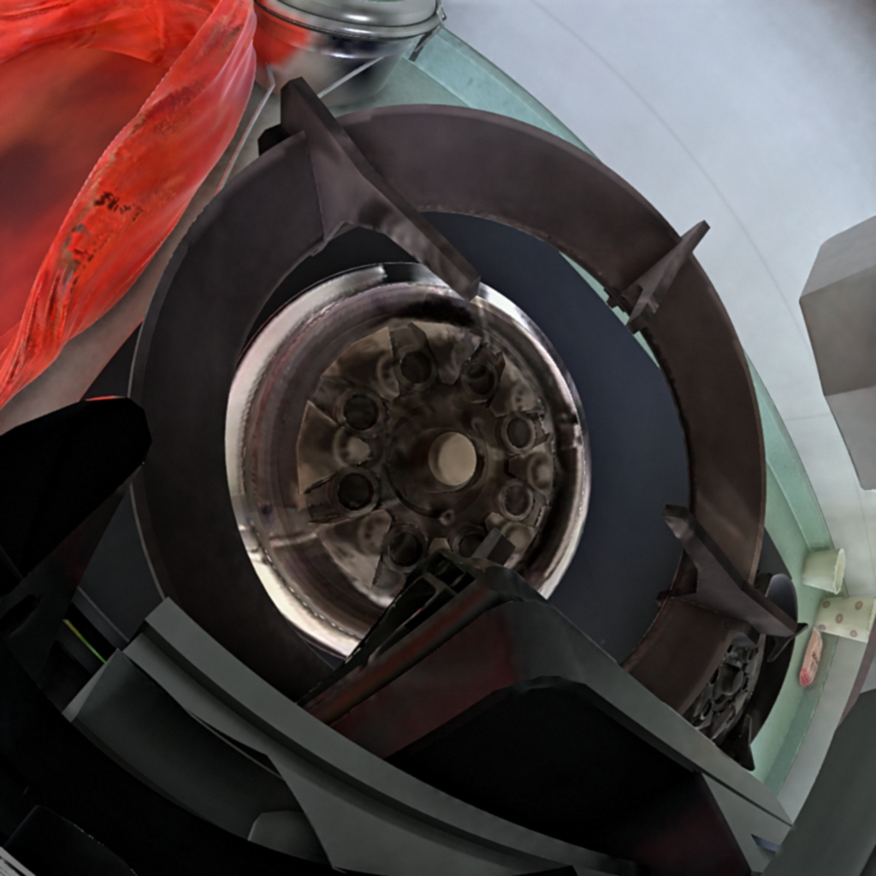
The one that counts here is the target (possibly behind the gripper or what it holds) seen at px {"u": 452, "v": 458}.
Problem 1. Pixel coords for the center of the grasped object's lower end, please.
(509, 443)
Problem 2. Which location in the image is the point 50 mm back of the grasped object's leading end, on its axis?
(598, 403)
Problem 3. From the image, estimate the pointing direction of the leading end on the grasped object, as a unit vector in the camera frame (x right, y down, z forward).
[-0.38, 0.24, 0.89]
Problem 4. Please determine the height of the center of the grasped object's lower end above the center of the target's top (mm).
53.6 mm
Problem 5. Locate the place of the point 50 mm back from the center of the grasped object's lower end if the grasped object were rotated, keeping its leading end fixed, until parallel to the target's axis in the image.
(606, 428)
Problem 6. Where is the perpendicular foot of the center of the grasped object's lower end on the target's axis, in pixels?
(517, 451)
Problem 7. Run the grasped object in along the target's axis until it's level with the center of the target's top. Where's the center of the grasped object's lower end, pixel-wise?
(445, 452)
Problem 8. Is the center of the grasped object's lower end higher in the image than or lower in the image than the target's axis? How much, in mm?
Higher, 3.3 mm
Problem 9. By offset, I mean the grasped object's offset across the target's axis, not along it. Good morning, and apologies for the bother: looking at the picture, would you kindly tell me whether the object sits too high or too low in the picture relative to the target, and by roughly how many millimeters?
Too high, by 3.3 mm
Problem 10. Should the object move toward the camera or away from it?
away
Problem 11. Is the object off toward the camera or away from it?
toward
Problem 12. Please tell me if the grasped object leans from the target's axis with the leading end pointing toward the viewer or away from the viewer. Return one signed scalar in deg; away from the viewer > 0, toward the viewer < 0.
1
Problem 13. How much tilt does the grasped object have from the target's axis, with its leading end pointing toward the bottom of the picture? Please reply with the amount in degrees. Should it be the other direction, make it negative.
9
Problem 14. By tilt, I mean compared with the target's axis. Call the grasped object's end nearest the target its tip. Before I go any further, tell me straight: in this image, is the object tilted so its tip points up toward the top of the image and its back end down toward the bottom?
No
